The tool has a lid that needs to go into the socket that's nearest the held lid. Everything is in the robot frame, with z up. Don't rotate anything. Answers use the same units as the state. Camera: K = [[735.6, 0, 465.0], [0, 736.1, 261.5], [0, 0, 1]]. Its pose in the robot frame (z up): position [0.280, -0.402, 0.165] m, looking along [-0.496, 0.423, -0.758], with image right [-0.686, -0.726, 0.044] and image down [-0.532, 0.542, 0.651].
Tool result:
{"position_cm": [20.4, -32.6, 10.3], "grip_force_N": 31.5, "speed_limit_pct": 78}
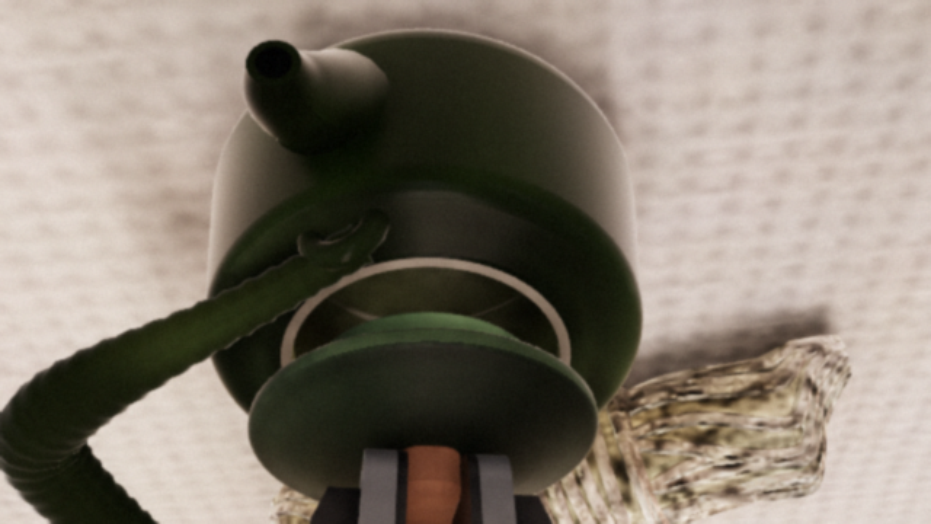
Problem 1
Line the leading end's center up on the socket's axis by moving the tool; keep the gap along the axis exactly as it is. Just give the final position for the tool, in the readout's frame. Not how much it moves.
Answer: [20.2, -32.4, 10.3]
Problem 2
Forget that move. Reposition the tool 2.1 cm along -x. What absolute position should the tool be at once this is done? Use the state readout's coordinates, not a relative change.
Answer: [18.3, -32.6, 10.3]
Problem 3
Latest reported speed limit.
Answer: 78%
